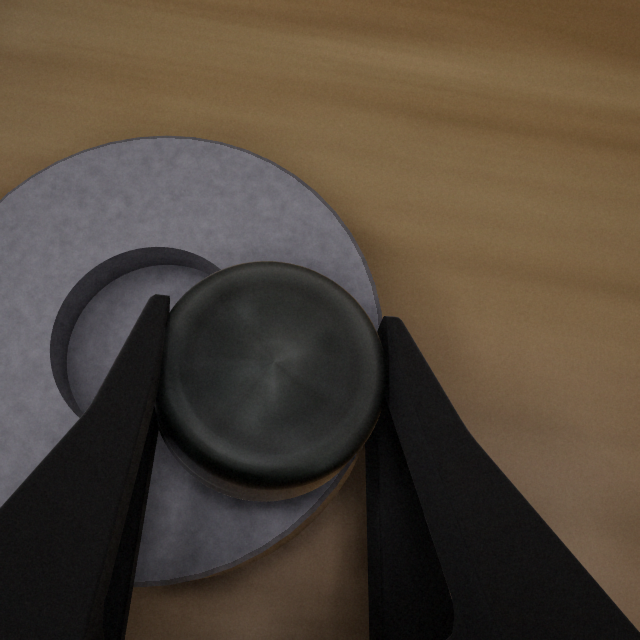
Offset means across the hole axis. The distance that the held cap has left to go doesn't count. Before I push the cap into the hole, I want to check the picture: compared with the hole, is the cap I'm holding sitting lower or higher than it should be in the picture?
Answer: lower
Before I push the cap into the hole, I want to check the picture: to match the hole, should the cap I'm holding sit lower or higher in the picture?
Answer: higher
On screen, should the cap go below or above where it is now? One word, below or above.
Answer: above
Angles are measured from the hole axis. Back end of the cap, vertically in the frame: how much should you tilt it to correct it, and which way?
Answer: 5°, down
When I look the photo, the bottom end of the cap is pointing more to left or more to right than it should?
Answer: left
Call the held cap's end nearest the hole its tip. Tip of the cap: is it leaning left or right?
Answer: Left.
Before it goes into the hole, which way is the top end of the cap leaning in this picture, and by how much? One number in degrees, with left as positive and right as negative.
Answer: -10°
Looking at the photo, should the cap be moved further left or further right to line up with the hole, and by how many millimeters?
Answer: Further left, 24.9 mm
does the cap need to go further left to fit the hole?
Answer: yes
